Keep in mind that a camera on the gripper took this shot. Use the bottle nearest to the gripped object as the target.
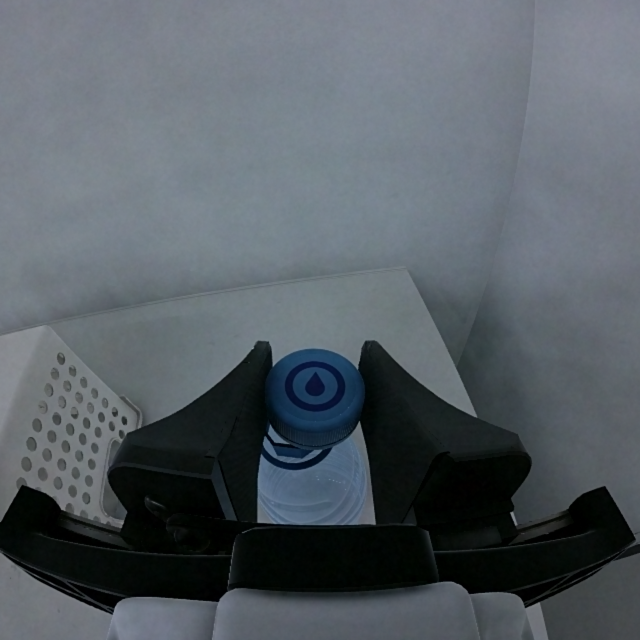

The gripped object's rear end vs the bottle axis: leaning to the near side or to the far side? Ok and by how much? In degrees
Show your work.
Bottom at (313, 407)
10 mm back along its center line: (314, 391)
If it were straight, that would be at (311, 391)
The difference has a component of 0.8 px to the near side
At about 2.72 px/mm, that's 0.8 / 2.72 = 0.3 mm
Its rear end leans asin(0.3 / 10) = 2° that way, so its bottom points to the far side
=> 2° to the near side
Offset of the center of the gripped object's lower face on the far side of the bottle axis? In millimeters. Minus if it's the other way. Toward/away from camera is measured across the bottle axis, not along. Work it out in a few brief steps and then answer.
Bottom at (313, 407), bottle at (291, 418)
Gap along the axis ≈ 13.5 mm
Pushed straight on, it lands at (316, 425)
Its miss has a component of 12.2 px to the near side
Scale that way ≈ 2.36 px/mm
Offset = 12.2 / 2.36 = 5.2 mm
=> -5.2
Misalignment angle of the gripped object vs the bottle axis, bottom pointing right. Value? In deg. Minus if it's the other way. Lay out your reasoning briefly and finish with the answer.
Bottom at (313, 407)
10 mm back along its center line: (314, 391)
If it were straight, that would be at (311, 391)
The difference has a component of 3.5 px right
At about 3.25 px/mm, that's 3.5 / 3.25 = 1.1 mm
Its rear end leans asin(1.1 / 10) = 6° that way, so its bottom points left
=> -6
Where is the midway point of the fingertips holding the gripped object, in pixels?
(314, 369)
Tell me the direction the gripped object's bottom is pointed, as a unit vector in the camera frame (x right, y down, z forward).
[-0.04, 0.70, 0.71]
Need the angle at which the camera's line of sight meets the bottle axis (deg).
29
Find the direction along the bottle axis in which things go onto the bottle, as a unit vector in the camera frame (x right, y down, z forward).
[0.07, 0.70, 0.71]
